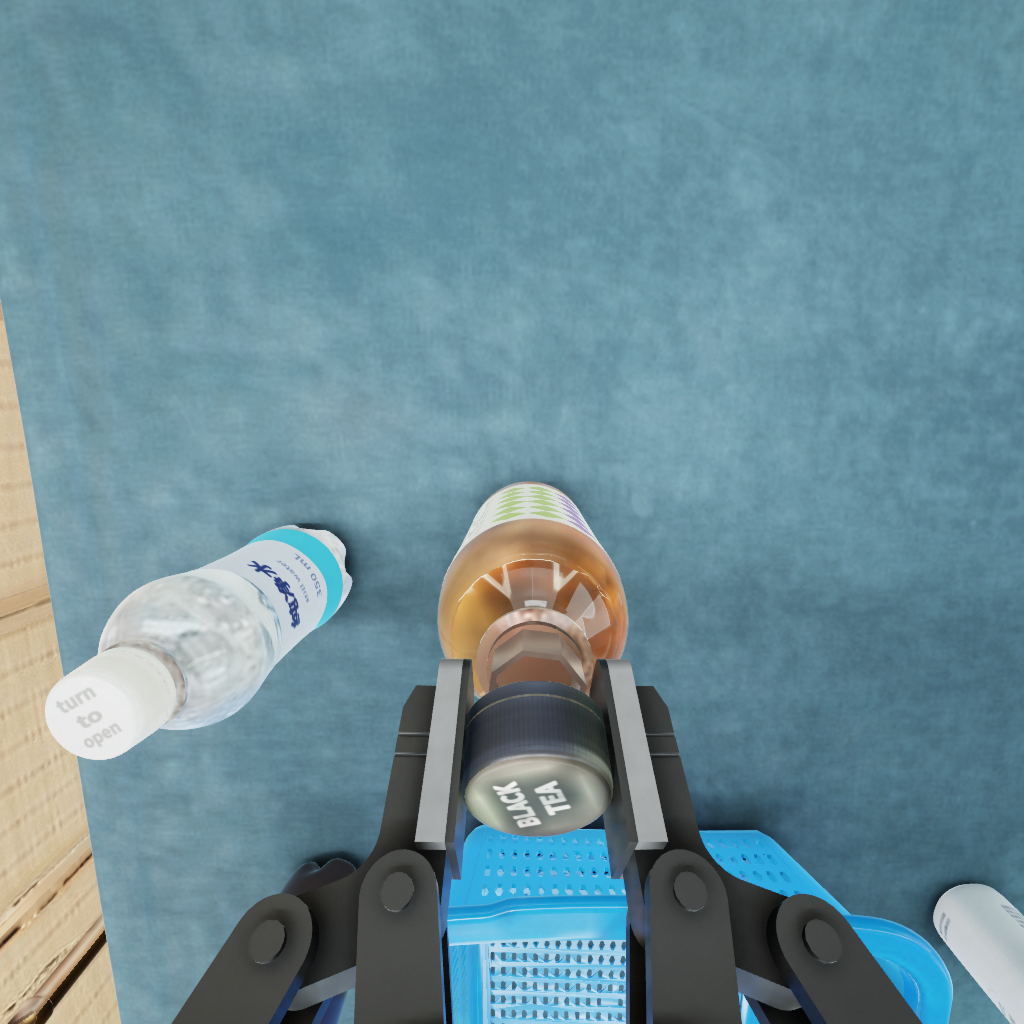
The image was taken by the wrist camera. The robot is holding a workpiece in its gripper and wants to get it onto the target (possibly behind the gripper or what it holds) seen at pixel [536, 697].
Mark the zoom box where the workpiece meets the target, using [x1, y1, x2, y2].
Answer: [390, 590, 650, 850]
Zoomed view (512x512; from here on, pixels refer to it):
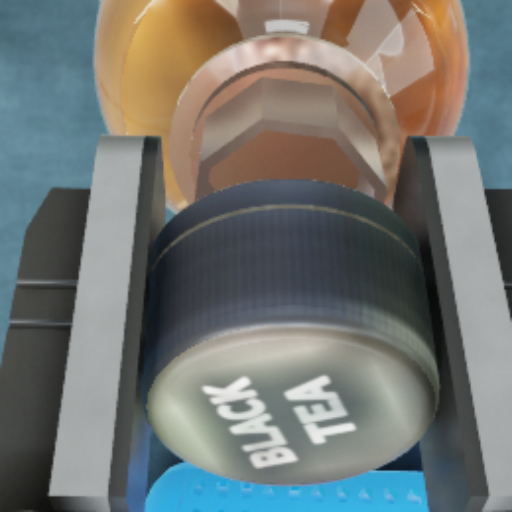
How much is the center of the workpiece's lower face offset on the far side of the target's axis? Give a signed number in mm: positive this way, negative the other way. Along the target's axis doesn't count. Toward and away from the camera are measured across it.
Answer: 0
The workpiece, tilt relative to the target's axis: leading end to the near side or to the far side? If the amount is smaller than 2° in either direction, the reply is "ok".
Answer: near side
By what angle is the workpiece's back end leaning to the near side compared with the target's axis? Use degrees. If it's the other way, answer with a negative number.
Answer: -22
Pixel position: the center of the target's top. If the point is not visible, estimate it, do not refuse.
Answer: (287, 211)
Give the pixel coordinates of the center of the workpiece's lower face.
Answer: (284, 268)
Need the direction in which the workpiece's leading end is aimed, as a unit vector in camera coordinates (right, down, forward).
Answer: [0.00, -0.53, 0.85]
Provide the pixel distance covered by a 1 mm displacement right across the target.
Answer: 8.2
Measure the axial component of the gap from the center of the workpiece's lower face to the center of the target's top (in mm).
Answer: 13
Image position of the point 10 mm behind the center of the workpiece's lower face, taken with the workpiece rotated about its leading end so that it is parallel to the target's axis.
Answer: (287, 324)
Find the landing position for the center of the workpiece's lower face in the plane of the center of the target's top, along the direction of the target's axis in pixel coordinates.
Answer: (282, 209)
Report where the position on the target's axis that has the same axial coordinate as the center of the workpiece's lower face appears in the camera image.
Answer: (290, 269)
